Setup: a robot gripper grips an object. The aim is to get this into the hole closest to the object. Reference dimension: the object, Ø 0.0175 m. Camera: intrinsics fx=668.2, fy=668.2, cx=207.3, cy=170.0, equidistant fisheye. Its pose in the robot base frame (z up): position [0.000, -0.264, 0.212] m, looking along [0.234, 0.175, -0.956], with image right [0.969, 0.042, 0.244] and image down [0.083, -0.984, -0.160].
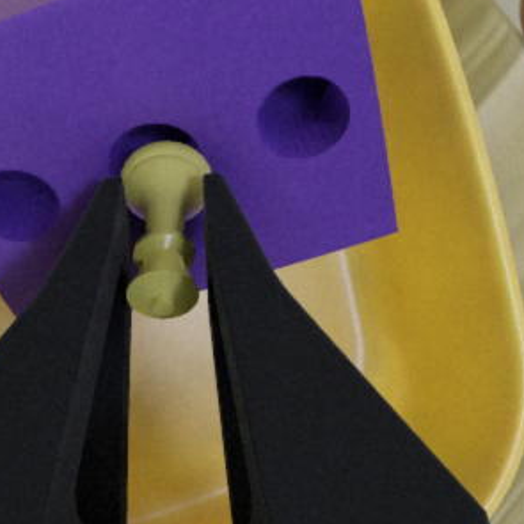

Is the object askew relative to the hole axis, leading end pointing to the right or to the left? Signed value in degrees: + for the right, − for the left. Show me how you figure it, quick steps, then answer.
Leading end at (166, 177)
30 mm back along its center line: (166, 290)
If it were straight, that would be at (178, 289)
The difference has a component of 11.5 px to the left
At about 6.36 px/mm, that's 11.5 / 6.36 = 1.8 mm
Its back end leans asin(1.8 / 30) = 3° that way, so its leading end points to the right
Answer: 3
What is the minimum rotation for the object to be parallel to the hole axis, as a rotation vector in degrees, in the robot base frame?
[-1, 2, 2]
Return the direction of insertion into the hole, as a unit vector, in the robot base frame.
[0.03, 0.71, -0.71]
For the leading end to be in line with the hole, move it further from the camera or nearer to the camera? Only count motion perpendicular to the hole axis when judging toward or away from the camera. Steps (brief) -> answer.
Leading end at (166, 177), hole at (154, 164)
Gap along the axis ≈ 1.9 mm
Pushed straight in, it lands at (165, 171)
Its miss has a component of 8.1 px further from the camera
Scale that way ≈ 4.23 px/mm
Offset = 8.1 / 4.23 = 1.9 mm
Answer: nearer
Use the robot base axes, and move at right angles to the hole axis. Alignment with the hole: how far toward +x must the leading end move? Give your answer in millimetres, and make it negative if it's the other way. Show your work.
Move to the right ≈ -2.0 mm, along [0.97, 0.14, 0.19]
Move further from the camera ≈ -1.9 mm, along [0.23, -0.69, -0.68]
x: -2.0 × 0.97 + -1.9 × 0.23 = -2.4 mm
Answer: -2.4
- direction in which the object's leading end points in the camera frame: [-0.05, -0.59, 0.81]
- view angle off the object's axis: 37 degrees
